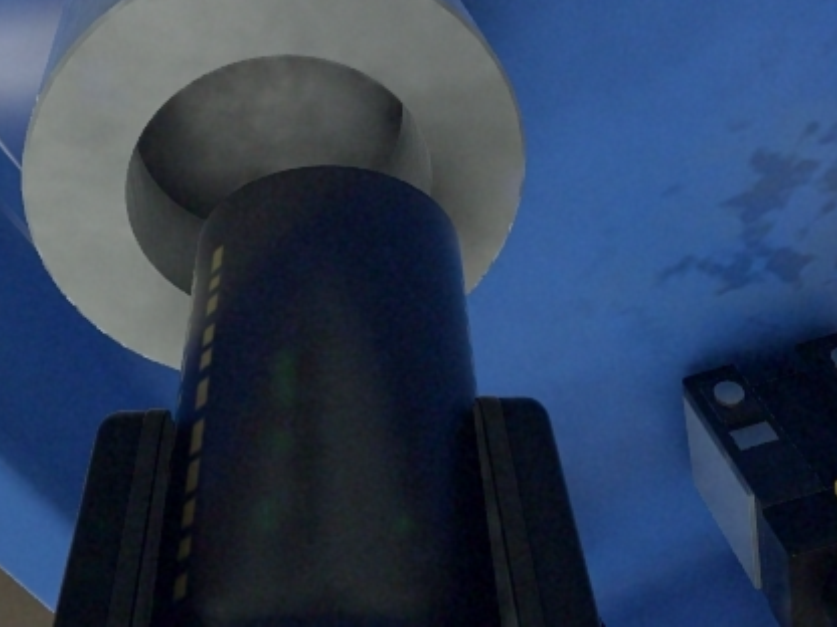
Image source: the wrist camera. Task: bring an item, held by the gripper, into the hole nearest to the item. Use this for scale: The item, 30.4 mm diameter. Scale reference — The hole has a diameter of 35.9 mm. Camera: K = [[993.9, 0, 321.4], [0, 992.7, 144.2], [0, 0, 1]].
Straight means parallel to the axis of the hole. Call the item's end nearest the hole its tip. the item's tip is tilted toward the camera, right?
yes
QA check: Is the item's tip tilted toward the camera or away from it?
The tip is tilted 12° toward the camera.
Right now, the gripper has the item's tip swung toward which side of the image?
Right
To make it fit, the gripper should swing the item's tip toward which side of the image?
Left
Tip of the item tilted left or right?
Right
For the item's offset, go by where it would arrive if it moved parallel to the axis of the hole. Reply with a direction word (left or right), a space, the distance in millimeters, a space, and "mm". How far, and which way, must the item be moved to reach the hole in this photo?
left 4.3 mm
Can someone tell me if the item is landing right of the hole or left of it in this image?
It's landing right of it.
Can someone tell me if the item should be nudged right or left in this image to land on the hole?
It should be nudged left.
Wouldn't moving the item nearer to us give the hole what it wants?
Yes
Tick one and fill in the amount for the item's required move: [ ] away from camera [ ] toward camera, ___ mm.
Toward camera, 6.3 mm
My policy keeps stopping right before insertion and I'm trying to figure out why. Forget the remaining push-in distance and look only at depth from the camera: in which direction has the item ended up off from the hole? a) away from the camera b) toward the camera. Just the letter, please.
a
